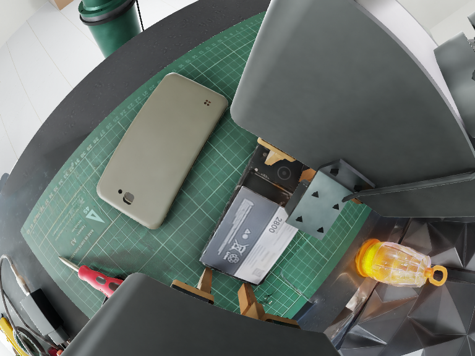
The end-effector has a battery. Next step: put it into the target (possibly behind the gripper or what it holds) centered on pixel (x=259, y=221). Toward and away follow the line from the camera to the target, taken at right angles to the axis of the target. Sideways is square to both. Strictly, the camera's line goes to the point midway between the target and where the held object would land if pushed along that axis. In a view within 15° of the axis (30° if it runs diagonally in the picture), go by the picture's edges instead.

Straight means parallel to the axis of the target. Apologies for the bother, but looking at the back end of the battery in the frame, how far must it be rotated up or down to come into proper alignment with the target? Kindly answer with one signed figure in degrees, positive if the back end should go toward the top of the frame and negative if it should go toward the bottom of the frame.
+20°
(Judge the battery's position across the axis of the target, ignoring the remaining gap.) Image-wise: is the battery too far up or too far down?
Too far down
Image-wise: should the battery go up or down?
Up
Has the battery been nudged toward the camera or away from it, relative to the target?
Toward it
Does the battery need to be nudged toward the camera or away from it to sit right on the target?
Away from it
